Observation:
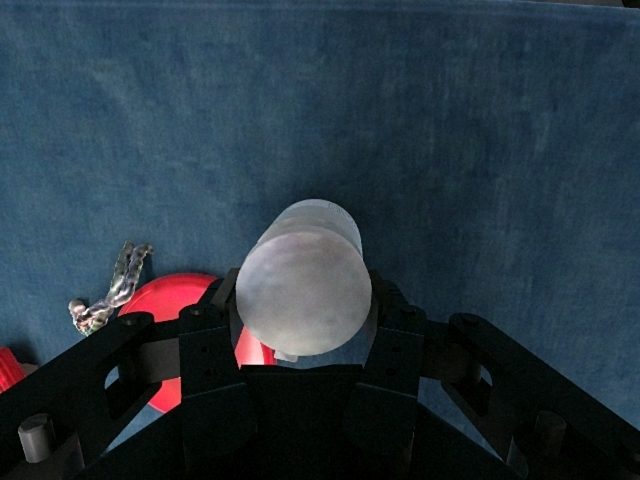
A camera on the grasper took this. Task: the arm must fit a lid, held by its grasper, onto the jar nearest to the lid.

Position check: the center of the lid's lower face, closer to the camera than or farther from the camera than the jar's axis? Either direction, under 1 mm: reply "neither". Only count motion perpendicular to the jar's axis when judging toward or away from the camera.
farther
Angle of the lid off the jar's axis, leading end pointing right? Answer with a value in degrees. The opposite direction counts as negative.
-6
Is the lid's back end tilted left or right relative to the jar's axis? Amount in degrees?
6 degrees right
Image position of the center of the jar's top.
[306, 271]
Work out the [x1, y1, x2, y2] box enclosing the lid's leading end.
[239, 225, 367, 341]
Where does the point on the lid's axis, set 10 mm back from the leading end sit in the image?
[304, 297]
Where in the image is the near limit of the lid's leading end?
[322, 226]
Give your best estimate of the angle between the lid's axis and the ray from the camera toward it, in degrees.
25
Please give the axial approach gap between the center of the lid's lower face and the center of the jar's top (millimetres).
6.7
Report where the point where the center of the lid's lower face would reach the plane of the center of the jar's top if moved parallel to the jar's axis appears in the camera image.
[306, 280]
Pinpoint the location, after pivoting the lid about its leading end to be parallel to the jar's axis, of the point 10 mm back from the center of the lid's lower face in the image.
[301, 297]
